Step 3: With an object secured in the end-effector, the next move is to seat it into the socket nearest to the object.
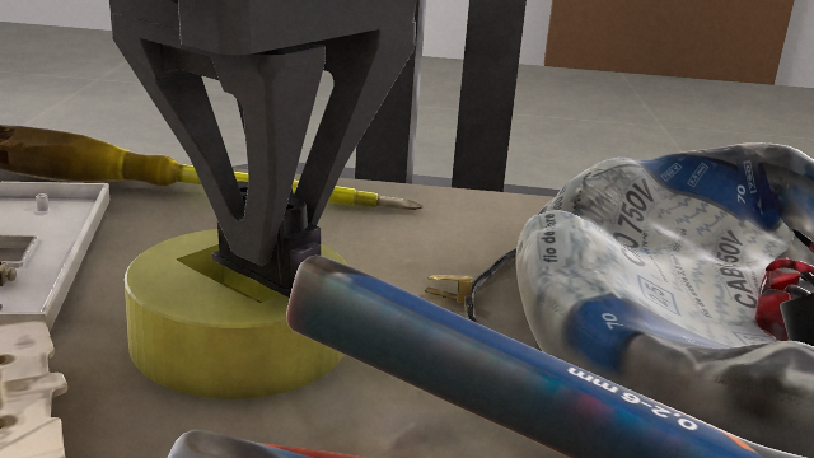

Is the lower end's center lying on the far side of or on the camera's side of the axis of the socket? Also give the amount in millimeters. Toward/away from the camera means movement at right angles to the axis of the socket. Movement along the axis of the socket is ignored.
Camera's side, 10 mm

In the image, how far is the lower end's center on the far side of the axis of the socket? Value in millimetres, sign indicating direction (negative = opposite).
-10

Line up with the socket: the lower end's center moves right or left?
Left

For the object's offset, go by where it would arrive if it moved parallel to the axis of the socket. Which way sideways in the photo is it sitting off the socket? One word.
right

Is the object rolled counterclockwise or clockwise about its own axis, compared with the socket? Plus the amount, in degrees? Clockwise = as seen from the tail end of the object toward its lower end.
Clockwise, 1 degree

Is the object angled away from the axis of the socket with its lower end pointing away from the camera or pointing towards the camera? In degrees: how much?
0 degrees

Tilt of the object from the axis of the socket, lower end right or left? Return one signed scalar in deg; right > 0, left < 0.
1

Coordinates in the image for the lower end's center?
(272, 271)

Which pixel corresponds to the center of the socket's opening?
(240, 270)

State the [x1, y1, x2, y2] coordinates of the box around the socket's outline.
[173, 242, 308, 303]

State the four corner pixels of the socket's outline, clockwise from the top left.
(173, 259), (223, 242), (308, 282), (259, 303)

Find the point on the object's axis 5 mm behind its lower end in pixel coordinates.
(272, 257)

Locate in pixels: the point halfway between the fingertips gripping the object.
(270, 250)

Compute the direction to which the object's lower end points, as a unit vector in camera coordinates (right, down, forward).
[-0.06, 0.92, 0.39]

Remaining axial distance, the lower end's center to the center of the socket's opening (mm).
5 mm

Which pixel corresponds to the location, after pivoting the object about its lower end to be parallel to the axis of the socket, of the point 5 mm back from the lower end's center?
(272, 257)

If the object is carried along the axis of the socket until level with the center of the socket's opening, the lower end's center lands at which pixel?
(272, 284)

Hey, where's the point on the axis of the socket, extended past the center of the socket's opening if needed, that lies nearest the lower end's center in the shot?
(240, 258)
